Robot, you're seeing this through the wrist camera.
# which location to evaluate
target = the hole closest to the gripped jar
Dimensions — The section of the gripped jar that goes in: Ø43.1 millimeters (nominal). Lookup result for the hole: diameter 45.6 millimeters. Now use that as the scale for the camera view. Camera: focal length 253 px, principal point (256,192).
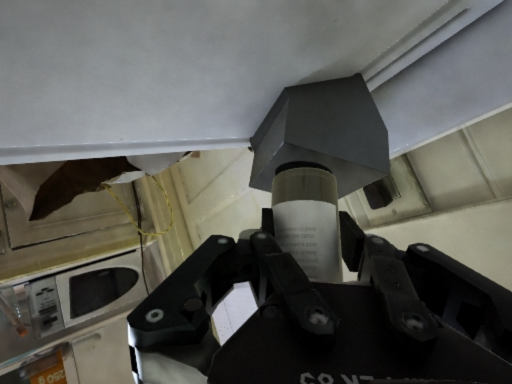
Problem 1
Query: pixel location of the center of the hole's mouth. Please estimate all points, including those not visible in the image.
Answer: (303,175)
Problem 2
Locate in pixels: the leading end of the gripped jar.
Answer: (303,179)
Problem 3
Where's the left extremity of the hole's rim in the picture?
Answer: (274,173)
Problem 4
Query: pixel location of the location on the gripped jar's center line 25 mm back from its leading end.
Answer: (304,215)
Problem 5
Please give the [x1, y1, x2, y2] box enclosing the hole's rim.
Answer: [275, 161, 332, 186]
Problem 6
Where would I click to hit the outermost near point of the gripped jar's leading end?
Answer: (304,166)
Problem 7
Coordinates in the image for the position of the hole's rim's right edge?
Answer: (332,177)
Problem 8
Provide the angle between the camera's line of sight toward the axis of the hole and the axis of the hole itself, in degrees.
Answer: 63.5
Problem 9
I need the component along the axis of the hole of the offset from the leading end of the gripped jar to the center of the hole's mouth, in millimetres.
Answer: 16
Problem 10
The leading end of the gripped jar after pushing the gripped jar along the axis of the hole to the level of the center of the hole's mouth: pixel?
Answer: (305,159)
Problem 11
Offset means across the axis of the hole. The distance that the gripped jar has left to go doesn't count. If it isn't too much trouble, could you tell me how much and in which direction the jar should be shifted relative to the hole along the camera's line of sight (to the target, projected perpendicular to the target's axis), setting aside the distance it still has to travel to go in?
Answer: 25 mm away from the camera
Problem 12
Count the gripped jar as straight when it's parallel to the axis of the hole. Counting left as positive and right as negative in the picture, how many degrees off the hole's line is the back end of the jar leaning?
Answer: -5.3°
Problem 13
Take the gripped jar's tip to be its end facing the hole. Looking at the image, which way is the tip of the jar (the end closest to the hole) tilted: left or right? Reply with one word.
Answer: left
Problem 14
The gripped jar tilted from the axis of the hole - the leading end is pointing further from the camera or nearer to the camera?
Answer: Nearer
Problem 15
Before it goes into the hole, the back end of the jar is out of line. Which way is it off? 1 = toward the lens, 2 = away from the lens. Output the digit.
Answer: 2
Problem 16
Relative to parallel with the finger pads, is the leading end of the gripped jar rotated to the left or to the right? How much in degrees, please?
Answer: 0.6° right
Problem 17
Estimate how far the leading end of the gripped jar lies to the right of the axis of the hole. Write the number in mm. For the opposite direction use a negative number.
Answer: 1
